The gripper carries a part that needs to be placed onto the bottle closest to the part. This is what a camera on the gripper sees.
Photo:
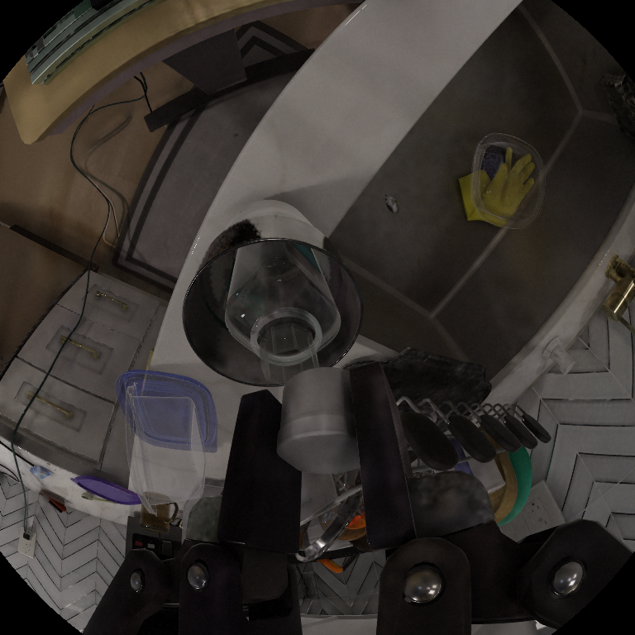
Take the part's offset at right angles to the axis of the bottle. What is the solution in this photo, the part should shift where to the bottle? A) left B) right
A
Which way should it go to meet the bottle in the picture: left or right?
Left
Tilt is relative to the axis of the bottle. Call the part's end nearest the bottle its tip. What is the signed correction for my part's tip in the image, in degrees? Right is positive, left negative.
-10°
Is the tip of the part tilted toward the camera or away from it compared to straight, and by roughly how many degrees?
Away from the camera, 2°
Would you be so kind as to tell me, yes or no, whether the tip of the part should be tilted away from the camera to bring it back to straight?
No
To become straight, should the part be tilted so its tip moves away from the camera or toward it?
It should be tilted so its tip moves toward the camera.
